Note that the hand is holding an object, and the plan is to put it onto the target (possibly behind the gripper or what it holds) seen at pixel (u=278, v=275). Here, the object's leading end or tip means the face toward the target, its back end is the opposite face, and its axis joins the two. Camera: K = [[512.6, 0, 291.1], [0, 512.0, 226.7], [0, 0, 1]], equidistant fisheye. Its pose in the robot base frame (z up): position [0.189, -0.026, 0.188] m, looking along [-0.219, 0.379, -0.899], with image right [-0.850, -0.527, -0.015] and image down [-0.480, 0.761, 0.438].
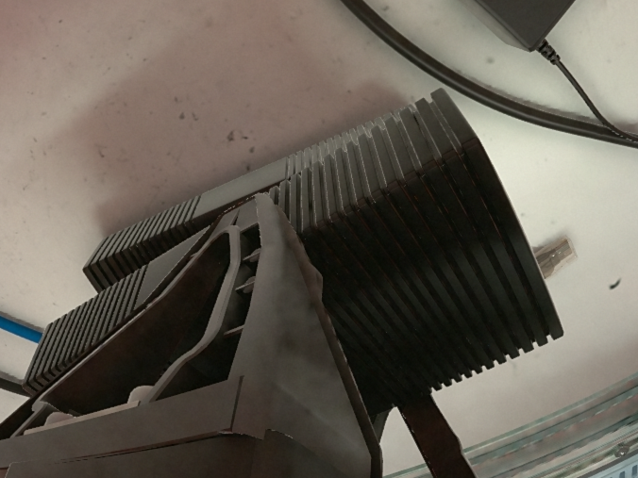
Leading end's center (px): (274,304)
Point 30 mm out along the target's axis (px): (274,324)
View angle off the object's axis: 45 degrees
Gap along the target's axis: 38 mm
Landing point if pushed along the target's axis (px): (279,243)
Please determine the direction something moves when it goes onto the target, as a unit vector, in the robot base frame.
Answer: [0.00, 0.00, -1.00]
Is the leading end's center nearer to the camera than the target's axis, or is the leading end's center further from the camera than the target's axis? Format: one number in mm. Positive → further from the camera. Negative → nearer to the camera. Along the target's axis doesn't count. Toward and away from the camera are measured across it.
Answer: -14
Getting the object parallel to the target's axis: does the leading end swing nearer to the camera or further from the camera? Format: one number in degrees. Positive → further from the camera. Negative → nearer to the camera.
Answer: 10
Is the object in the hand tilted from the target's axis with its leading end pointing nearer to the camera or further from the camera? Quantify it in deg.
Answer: Nearer, 10 degrees
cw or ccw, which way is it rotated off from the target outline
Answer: ccw
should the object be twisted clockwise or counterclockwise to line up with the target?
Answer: clockwise
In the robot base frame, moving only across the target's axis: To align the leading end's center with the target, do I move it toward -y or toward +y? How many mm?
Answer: +y, 12 mm
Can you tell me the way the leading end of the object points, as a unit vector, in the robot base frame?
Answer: [0.10, -0.14, -0.99]
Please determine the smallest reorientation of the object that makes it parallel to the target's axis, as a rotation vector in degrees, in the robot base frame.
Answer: [8, 6, 0]
